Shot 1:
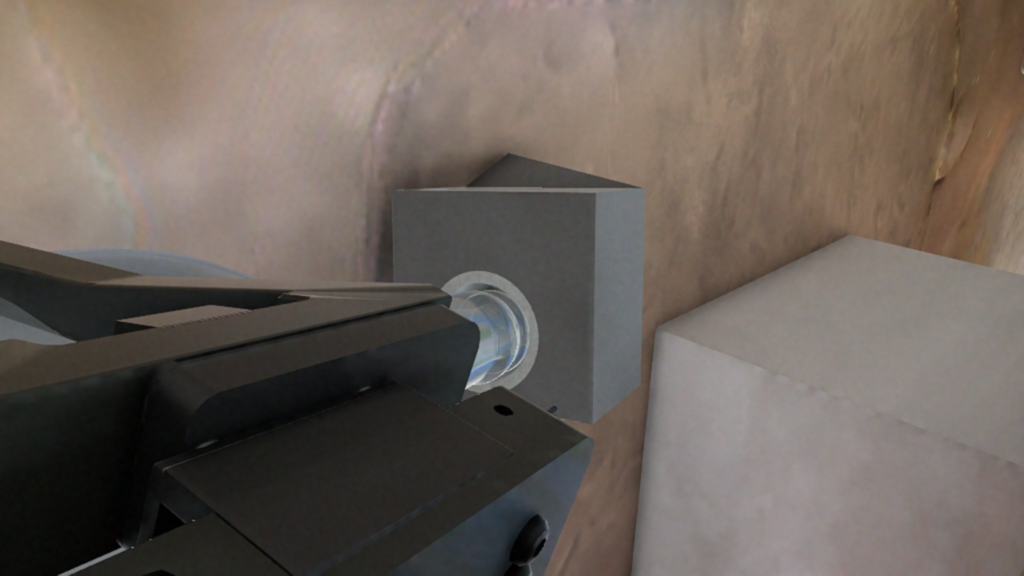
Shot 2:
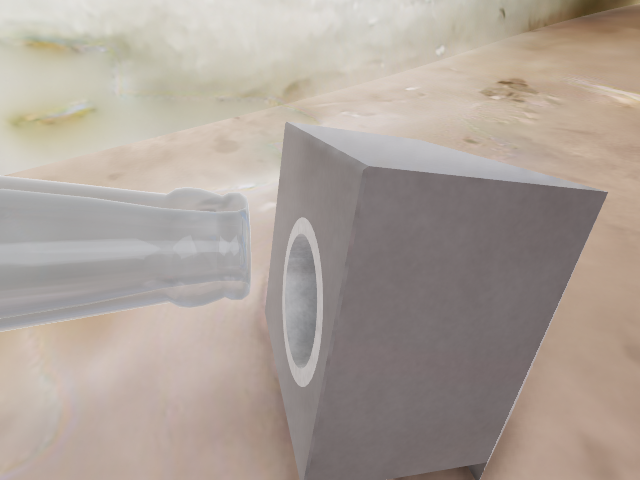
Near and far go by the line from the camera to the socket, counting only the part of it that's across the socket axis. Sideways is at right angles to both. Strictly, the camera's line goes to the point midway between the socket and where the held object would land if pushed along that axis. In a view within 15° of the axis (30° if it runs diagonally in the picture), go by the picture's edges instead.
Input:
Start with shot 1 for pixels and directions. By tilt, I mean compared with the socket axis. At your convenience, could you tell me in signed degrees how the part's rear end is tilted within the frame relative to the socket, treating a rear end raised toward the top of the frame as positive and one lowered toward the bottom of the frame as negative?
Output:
+3°
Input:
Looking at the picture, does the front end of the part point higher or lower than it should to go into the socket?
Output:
lower
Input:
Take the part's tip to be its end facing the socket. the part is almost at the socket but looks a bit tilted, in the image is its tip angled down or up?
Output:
its tip is angled down.
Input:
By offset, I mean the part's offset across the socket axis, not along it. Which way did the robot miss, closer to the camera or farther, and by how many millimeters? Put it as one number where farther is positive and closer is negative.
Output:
-14 mm
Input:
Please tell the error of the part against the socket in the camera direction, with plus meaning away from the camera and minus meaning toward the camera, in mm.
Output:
-14 mm
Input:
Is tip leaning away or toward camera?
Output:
toward
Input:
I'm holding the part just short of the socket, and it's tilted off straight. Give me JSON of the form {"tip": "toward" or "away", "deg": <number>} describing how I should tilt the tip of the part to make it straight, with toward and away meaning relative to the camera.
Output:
{"tip": "away", "deg": 4}
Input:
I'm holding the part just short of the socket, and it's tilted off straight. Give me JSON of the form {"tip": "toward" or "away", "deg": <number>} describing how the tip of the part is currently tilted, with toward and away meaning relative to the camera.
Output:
{"tip": "toward", "deg": 4}
